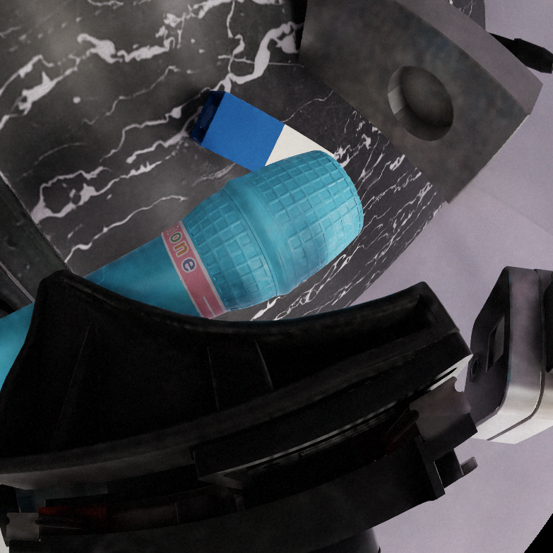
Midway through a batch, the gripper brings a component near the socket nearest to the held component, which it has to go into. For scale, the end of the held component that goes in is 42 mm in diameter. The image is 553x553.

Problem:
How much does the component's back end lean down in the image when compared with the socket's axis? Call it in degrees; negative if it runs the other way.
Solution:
-7
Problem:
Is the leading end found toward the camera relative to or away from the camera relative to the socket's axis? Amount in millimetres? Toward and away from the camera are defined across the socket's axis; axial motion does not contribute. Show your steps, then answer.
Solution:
Leading end at x=339, y=190, socket at x=419, y=104
Gap along the axis ≈ 93.1 mm
Pushed straight in, it lands at x=439, y=98
Its miss has a component of 19.6 px toward the camera
Scale that way ≈ 1.39 px/mm
Offset = 19.6 / 1.39 = 14.1 mm
So: 14.1 mm toward
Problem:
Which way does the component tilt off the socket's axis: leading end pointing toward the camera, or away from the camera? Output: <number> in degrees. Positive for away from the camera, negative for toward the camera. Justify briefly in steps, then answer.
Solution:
If it were straight, the component would be seen about 55° from end-on
It's seen about 67° from end-on
Its back end leans 67 - 55 = 12° away from the camera, so its leading end points toward the camera
So: -12
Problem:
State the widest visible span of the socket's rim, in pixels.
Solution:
81
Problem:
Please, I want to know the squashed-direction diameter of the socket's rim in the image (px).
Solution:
57
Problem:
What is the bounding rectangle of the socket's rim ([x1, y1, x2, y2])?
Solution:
[387, 65, 453, 141]
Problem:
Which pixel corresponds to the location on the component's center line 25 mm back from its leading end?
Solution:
x=285, y=221
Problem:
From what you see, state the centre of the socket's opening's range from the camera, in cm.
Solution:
22.1 cm
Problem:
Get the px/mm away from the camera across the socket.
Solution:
1.3
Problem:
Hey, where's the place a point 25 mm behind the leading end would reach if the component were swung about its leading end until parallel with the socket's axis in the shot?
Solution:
x=294, y=226
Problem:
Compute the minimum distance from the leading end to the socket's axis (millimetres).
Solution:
15.1
